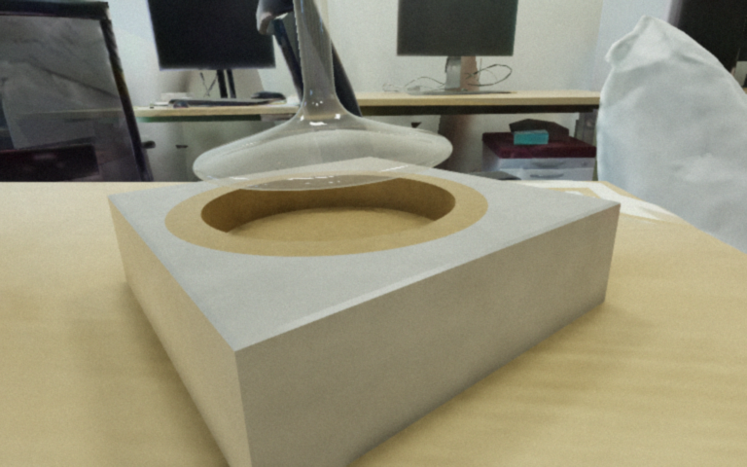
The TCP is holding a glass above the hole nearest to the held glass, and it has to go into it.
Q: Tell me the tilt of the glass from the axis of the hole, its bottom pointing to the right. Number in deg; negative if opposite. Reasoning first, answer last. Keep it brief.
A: Bottom at [325, 154]
30 mm back along its center line: [315, 53]
If it were straight, that would be at [319, 53]
The difference has a component of 4.0 px to the left
At about 3.4 px/mm, that's 4.0 / 3.4 = 1.2 mm
Its upper end leans asin(1.2 / 30) = 2° that way, so its bottom points to the right
So: 2

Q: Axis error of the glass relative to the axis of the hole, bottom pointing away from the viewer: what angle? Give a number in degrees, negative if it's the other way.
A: 3

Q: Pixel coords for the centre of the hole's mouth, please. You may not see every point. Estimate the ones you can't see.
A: [331, 199]

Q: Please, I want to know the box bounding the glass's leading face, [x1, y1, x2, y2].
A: [194, 132, 451, 191]

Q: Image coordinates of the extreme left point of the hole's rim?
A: [205, 205]

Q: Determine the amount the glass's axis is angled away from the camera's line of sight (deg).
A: 78°

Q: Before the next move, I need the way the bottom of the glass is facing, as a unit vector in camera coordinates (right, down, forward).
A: [0.06, 0.92, 0.39]

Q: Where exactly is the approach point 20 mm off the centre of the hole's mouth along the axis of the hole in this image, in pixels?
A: [327, 137]

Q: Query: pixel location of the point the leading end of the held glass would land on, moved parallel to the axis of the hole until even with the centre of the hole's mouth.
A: [328, 198]
